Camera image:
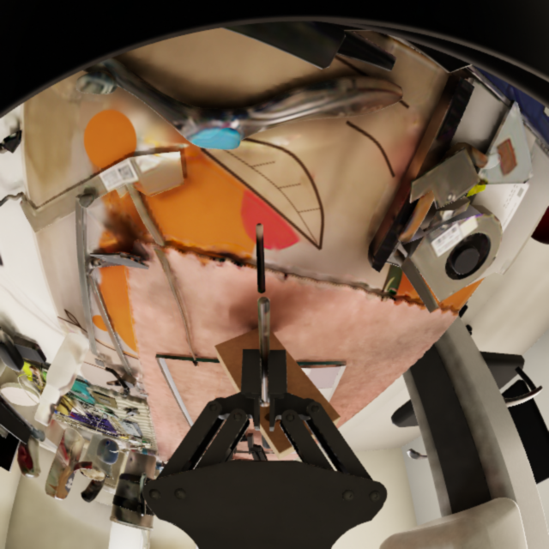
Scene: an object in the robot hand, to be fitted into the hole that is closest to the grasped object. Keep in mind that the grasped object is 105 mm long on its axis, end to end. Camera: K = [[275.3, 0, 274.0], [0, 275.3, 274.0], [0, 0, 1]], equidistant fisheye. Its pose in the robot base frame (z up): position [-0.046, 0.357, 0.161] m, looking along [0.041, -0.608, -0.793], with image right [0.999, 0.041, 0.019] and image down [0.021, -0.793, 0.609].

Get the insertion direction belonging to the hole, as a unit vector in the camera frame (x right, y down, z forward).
[-0.01, 0.79, 0.61]

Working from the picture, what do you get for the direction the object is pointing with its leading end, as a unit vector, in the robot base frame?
[0.03, -1.00, 0.03]

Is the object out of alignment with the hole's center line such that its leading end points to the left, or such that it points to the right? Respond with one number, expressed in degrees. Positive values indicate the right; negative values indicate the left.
0

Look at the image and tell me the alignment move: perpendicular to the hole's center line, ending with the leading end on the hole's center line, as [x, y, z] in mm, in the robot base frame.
[4.9, 0.2, -3.9]

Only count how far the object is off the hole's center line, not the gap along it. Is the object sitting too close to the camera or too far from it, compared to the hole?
Too close

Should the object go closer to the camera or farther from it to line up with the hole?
Farther

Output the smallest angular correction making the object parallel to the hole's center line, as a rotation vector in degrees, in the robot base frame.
[2, 0, 0]

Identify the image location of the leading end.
(264, 400)

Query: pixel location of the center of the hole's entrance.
(273, 413)

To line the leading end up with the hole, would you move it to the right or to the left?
right

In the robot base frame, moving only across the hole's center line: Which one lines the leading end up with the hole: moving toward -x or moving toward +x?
+x

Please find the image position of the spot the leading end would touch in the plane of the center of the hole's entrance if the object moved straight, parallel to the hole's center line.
(265, 418)

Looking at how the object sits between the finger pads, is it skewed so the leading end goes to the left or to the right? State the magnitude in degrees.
0°

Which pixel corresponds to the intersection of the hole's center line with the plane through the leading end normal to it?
(273, 394)

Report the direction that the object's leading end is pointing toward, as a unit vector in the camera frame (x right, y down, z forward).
[-0.01, 0.81, 0.59]

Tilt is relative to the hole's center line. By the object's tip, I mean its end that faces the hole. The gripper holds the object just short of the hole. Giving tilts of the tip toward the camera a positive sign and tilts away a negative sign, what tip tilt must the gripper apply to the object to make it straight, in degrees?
-2°

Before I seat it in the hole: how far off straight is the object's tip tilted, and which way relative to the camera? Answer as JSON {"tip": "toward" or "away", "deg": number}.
{"tip": "toward", "deg": 2}

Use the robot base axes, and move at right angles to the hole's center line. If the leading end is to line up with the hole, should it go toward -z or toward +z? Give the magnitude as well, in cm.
-z, 0.39 cm

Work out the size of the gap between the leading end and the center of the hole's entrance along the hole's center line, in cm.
2.75 cm
